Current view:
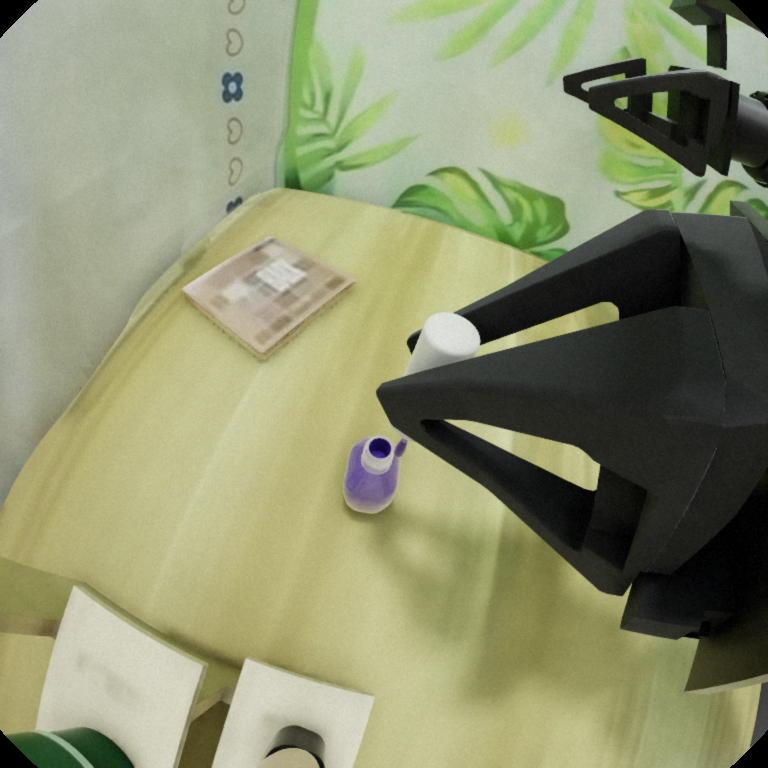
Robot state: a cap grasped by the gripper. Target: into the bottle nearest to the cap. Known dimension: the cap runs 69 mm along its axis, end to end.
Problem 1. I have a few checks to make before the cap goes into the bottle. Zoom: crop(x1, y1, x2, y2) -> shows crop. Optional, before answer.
crop(350, 400, 450, 500)
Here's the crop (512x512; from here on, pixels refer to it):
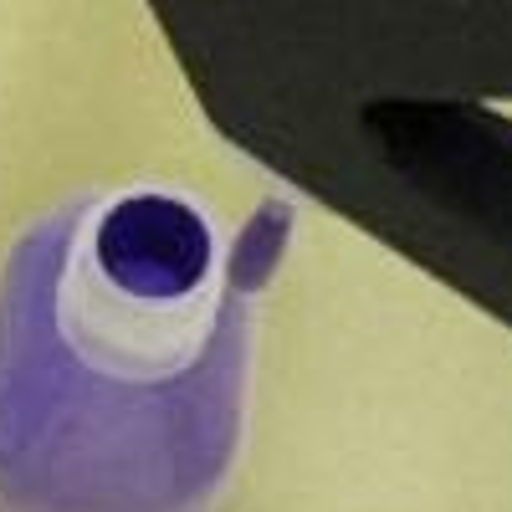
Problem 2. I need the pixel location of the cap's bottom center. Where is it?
[246, 275]
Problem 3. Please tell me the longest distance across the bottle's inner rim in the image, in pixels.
114 px
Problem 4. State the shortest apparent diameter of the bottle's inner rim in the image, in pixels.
100 px
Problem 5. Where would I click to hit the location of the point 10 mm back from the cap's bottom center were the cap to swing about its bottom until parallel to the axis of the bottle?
[271, 218]
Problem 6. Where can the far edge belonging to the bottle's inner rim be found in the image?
[171, 198]
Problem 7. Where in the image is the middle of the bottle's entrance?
[153, 245]
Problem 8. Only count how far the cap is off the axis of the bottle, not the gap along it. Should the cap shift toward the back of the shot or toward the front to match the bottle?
Toward the back
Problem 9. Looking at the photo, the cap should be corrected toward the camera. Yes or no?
No
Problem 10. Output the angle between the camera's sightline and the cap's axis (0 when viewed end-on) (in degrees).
27°
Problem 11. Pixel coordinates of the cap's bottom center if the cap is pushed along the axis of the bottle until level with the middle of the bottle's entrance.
[233, 306]
